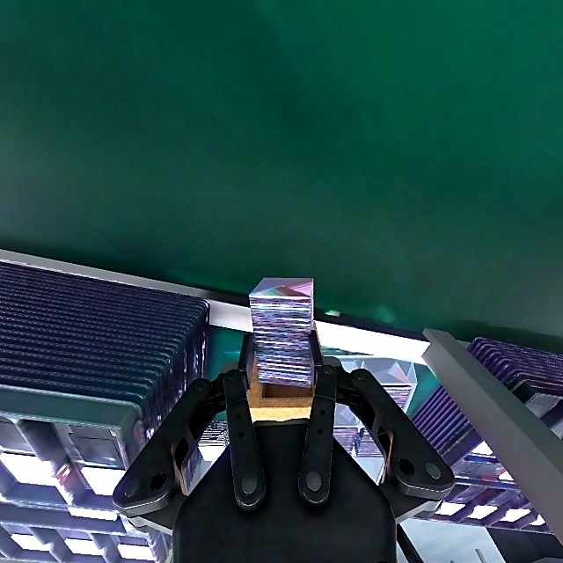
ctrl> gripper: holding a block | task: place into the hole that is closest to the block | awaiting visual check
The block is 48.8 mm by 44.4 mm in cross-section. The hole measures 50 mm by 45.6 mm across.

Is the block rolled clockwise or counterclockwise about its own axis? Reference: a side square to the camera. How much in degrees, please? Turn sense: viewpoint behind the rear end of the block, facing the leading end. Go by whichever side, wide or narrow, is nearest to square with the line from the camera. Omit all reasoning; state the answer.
12 degrees clockwise

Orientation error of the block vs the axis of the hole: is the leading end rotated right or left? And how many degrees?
1 degree right

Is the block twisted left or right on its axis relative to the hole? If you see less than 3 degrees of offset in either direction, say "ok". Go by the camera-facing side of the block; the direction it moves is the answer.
Left

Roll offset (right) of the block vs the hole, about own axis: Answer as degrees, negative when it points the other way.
-11

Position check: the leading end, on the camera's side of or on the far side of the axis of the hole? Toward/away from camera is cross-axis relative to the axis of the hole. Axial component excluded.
Far side

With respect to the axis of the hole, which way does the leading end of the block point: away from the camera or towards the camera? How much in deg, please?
7 degrees towards

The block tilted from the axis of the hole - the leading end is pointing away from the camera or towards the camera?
Towards

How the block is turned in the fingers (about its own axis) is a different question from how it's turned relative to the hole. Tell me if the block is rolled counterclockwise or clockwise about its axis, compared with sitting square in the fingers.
Clockwise
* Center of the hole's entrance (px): (288, 376)
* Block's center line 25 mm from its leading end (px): (286, 346)
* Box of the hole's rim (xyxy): [261, 357, 316, 398]
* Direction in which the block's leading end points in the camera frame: [0.05, 0.94, 0.33]
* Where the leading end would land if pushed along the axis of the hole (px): (288, 372)
